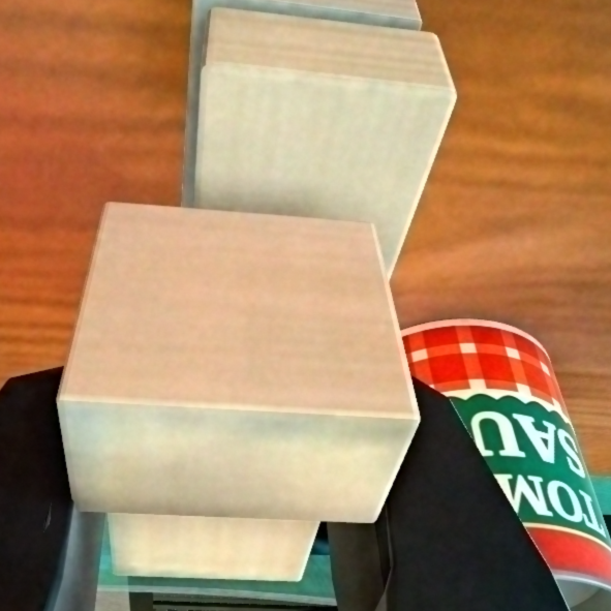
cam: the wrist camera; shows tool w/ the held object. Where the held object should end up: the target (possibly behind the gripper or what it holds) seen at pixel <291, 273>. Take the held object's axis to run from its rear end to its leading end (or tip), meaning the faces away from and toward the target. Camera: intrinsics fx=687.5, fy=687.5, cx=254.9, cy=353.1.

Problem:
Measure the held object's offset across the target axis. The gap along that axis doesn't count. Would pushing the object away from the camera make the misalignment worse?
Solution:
Yes
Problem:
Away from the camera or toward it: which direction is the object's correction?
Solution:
Toward the camera.
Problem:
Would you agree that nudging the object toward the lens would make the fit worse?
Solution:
No
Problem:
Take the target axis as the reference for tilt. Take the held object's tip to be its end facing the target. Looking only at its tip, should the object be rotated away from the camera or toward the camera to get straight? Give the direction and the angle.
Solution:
Toward the camera, 5°
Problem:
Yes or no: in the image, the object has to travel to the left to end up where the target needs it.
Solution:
No
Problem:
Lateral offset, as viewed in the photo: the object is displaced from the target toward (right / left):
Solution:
Left
